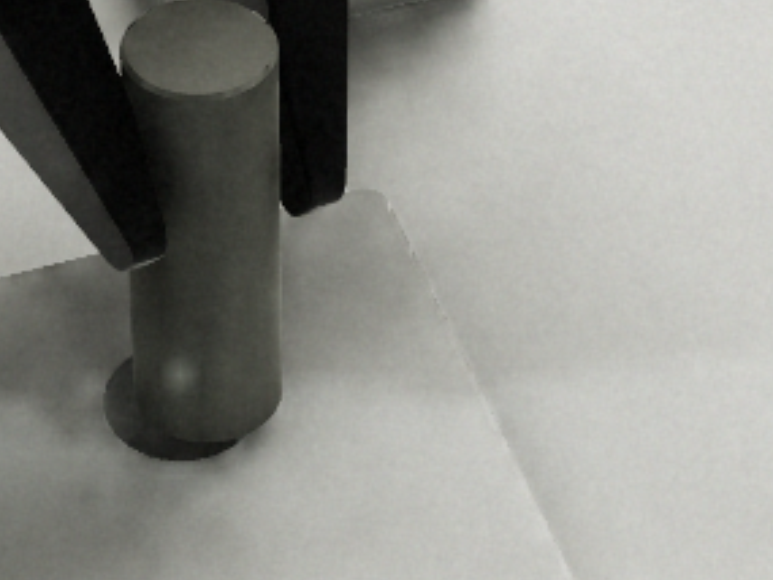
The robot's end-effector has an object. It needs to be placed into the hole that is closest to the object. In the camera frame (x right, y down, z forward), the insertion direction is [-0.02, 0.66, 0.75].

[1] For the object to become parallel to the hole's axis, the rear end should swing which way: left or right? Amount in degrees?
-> 1 degree right
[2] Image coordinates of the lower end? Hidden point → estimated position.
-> [208, 392]
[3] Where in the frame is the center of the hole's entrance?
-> [181, 400]
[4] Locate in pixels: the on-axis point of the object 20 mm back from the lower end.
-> [204, 258]
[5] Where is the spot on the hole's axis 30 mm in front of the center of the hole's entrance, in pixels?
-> [178, 213]
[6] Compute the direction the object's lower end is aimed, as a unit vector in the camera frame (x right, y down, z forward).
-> [-0.01, 0.72, 0.69]
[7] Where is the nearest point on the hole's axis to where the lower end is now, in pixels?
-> [181, 392]
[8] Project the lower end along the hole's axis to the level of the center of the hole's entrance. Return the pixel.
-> [208, 401]
